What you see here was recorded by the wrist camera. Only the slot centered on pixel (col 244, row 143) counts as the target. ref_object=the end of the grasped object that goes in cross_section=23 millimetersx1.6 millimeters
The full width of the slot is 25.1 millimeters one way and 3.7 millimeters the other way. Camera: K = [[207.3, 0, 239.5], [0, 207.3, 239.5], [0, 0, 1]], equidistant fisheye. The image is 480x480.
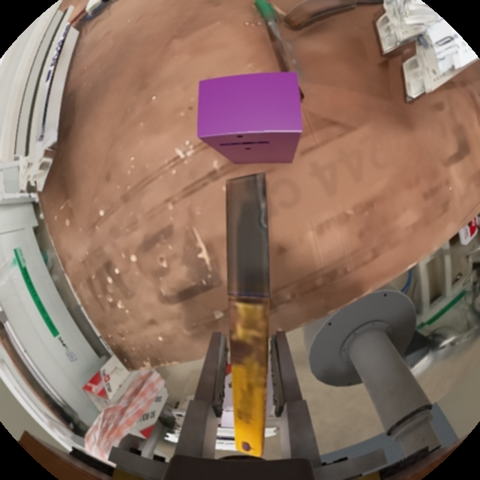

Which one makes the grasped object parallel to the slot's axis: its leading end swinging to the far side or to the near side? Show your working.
If it were straight, the grasped object would be seen about 83° from end-on
It's seen about 67° from end-on
Its tail end leans 83 - 67 = 16° to the near side, so its leading end points to the far side
Answer: near side
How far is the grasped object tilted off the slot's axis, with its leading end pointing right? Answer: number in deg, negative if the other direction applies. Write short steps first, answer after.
Leading end at (244, 176)
50 mm back along its center line: (247, 271)
If it were straight, that would be at (245, 266)
The difference has a component of 1.6 px right
At about 1.88 px/mm, that's 1.6 / 1.88 = 0.9 mm
Its tail end leans asin(0.9 / 50) = 1° that way, so its leading end points left
Answer: -1
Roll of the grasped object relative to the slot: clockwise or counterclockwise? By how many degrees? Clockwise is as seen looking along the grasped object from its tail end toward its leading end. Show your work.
Across its leading end, its midline runs from (226, 180) to (264, 172)
Matched to the slot, that would run from (224, 178) to (265, 174)
So it's rolled about 16° counterclockwise
Answer: counterclockwise, 16°
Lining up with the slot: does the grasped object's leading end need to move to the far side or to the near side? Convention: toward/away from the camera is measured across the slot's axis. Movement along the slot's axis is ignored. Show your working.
Leading end at (244, 176), slot at (244, 143)
Gap along the axis ≈ 16.0 mm
Pushed straight in, it lands at (244, 147)
Its miss has a component of 4.1 px to the far side
Scale that way ≈ 0.49 px/mm
Offset = 4.1 / 0.49 = 8.4 mm
Answer: near side
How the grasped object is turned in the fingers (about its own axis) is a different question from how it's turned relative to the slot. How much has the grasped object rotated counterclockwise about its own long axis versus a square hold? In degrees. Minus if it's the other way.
24
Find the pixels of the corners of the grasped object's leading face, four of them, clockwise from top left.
(226, 179), (264, 171), (265, 172), (227, 180)
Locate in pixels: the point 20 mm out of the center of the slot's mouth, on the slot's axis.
(244, 182)
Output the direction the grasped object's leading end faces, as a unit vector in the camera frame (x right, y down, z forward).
[-0.02, -1.00, 0.09]
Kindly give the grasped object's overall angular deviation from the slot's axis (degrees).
16°
